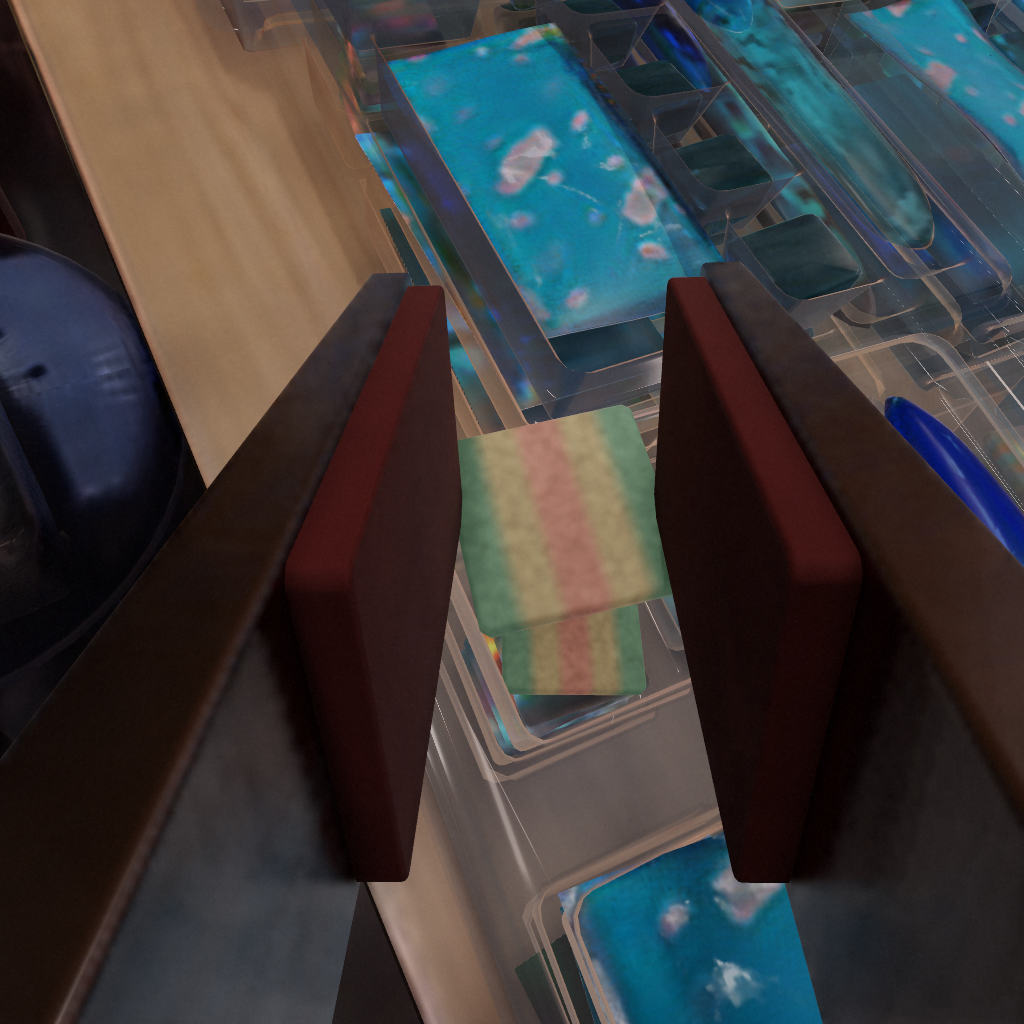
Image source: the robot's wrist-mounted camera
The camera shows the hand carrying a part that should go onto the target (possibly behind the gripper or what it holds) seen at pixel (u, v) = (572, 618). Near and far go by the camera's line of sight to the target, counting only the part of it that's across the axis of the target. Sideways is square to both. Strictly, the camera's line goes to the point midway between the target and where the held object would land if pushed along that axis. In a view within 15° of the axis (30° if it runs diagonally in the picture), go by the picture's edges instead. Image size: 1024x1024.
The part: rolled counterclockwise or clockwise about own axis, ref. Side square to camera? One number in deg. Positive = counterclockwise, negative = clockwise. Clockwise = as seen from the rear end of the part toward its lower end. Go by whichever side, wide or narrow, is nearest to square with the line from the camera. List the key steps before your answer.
Across its lower end, its midline runs from (460, 543) to (657, 498)
Square to the camera, that would run from (458, 519) to (662, 522)
So it's rolled about 15° counterclockwise
=> 15

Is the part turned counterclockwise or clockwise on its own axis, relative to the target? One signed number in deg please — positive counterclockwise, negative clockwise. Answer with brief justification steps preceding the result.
Across its lower end, its midline runs from (460, 543) to (657, 498)
Matched to the target, that would run from (458, 526) to (661, 515)
So it's rolled about 11° counterclockwise
=> 11

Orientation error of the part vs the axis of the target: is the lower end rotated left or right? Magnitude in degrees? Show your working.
Lower end at (560, 521)
10 mm back along its center line: (560, 469)
If it were straight, that would be at (583, 472)
The difference has a component of 20.7 px left
At about 10.98 px/mm, that's 20.7 / 10.98 = 1.9 mm
Its rear end leans asin(1.9 / 10) = 11° that way, so its lower end points right
=> 11 deg right

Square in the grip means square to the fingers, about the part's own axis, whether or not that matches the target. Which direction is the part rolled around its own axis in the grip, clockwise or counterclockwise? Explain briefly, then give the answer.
Across its lower end, its midline runs from (460, 543) to (657, 498)
Square in the fingers, that would run from (458, 522) to (662, 519)
So it's rolled about 13° counterclockwise
=> Counterclockwise

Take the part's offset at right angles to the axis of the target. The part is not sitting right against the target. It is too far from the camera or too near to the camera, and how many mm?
Too near to the camera, by 8.3 mm.
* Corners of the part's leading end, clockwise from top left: (441, 456), (627, 415), (692, 593), (482, 642)
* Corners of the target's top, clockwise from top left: (499, 548), (633, 553), (649, 692), (504, 691)
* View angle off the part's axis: 28 deg
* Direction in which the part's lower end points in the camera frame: [0.04, 0.48, 0.88]
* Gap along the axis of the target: 38.0 mm
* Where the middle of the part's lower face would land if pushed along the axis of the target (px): (503, 639)
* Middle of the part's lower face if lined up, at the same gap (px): (654, 496)
